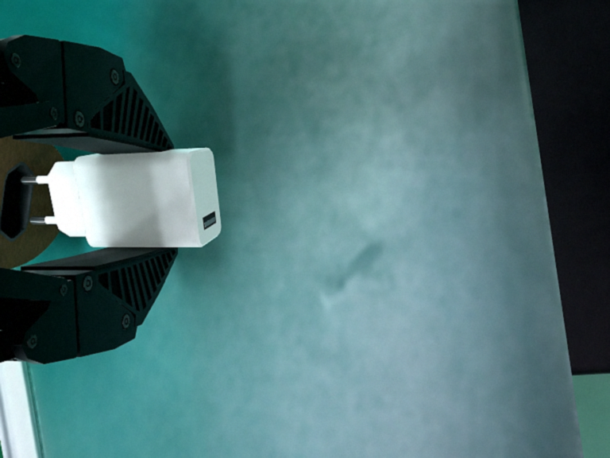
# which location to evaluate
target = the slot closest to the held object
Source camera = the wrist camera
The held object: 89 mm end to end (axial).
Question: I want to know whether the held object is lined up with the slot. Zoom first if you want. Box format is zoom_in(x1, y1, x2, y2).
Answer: zoom_in(0, 100, 320, 420)
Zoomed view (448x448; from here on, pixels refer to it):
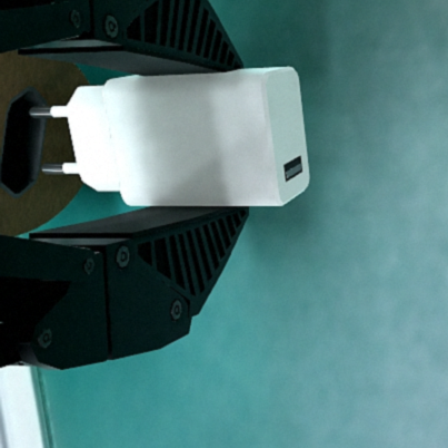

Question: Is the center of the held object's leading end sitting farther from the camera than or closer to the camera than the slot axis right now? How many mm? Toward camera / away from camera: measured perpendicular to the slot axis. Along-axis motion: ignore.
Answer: 1 mm closer

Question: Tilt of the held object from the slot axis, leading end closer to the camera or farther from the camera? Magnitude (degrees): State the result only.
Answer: 1 deg closer

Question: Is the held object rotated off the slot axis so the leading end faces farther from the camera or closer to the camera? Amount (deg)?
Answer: 1 deg closer

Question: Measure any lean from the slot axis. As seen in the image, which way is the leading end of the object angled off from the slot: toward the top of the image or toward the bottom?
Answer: bottom

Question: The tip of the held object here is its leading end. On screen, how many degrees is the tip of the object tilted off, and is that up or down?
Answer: 15°, down
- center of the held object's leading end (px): [37, 140]
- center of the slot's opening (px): [23, 142]
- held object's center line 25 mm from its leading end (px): [103, 139]
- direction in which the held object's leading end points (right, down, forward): [-0.98, 0.01, 0.22]
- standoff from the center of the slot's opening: 5 mm
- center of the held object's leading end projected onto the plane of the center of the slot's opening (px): [24, 137]
